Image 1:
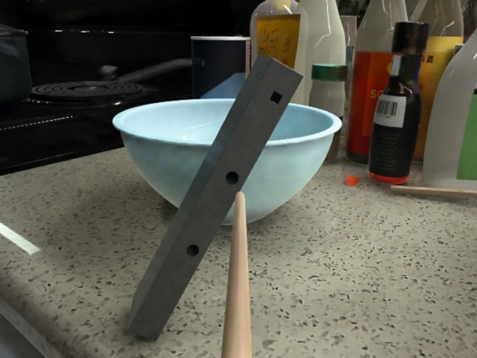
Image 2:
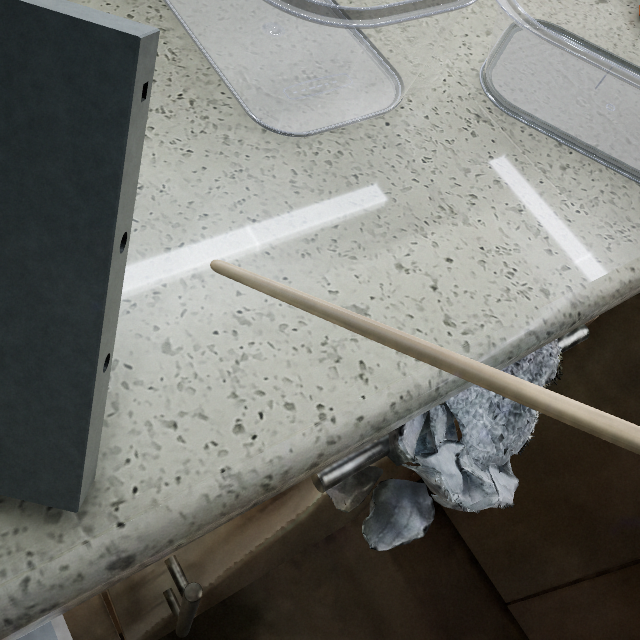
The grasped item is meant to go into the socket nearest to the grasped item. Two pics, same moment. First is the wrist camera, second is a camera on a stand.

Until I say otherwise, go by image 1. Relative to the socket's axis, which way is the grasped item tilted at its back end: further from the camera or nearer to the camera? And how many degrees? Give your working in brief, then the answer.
Leading end at (240, 194)
50 mm back along its center line: (238, 260)
If it were straight, that would be at (265, 261)
The difference has a component of 8.8 px nearer to the camera
At about 3.09 px/mm, that's 8.8 / 3.09 = 2.8 mm
Its back end leans asin(2.8 / 50) = 3° that way, so its leading end points further from the camera
Final answer: 3 deg nearer

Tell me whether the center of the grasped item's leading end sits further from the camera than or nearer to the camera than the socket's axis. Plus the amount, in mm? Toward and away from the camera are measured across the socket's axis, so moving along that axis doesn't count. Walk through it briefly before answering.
Image 1: leading end at (240, 194), socket at (232, 178)
Image 2: leading end at (210, 263), socket at (123, 242)
Let g be the gap along the axis, d the offset away from image 1's camera, and s the offset to the right in image 1
s ≈ 0.6 mm
In image 1 it looks 7.1 mm out along the axis: 0.36 g + 0.93 d = 7.1
In image 2 it looks 22.8 mm out along the axis: 0.98 g + 0.21 d + 0.06 s = 22.8
Solving: g = 23.5 mm, d = -1.5 mm
Final answer: 1.5 mm nearer

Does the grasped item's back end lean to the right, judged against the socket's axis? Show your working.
Leading end at (240, 194)
50 mm back along its center line: (238, 260)
If it were straight, that would be at (265, 261)
The difference has a component of 25.3 px to the left
At about 3.6 px/mm, that's 25.3 / 3.6 = 7.0 mm
Its back end leans asin(7.0 / 50) = 8° that way, so its leading end points to the right
Final answer: no
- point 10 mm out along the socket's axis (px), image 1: (235, 185)
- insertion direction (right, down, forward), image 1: [-0.14, -0.34, 0.93]
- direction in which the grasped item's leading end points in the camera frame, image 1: [0.01, -0.33, 0.94]
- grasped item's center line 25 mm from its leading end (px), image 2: (297, 298)
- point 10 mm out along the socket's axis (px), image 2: (160, 252)
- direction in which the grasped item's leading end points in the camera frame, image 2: [-0.92, -0.38, 0.00]
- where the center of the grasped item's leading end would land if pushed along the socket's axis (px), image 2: (123, 239)
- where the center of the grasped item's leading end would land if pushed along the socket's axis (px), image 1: (232, 174)
